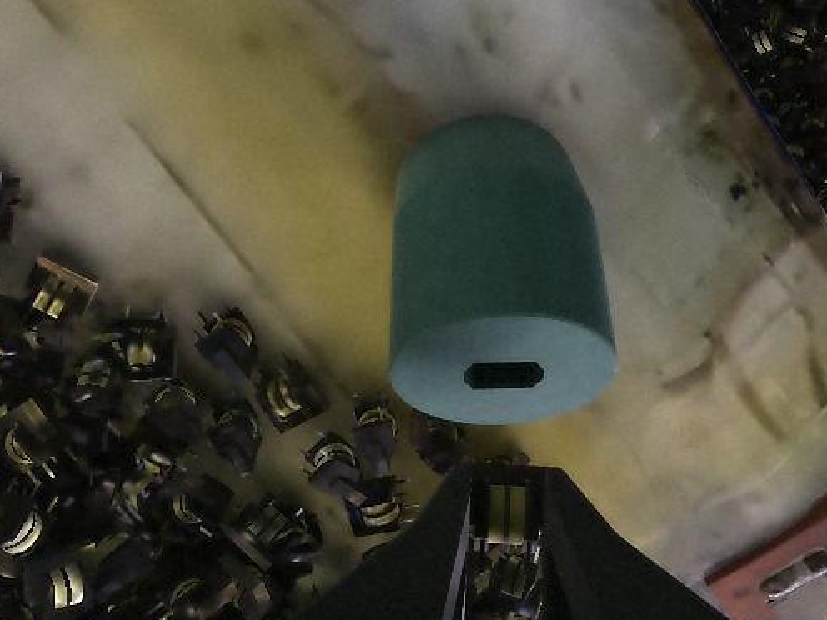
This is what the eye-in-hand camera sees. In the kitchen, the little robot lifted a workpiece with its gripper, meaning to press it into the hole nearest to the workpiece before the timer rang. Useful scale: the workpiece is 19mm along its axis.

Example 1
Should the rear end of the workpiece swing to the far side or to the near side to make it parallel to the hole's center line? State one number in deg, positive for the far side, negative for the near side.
-4.1

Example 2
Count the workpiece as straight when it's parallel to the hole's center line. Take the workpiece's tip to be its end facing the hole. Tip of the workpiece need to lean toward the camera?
No

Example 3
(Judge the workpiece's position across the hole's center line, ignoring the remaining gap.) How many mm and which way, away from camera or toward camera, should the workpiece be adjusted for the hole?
5.4 mm toward the camera.

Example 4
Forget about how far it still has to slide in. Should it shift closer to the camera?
Yes

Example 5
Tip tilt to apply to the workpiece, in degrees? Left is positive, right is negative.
+5.4°

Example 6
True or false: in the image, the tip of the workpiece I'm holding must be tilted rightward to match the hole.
False
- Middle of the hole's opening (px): (503, 375)
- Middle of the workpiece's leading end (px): (507, 467)
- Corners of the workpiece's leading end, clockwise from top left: (467, 462), (548, 466), (546, 472), (467, 467)
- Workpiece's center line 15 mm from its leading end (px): (504, 549)
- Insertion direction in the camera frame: [-0.04, -0.78, 0.62]
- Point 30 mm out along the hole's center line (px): (513, 528)
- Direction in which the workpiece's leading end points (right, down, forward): [0.05, -0.83, 0.56]
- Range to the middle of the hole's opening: 17.8 cm
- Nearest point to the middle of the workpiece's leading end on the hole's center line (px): (508, 455)
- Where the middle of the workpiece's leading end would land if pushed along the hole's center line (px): (502, 388)
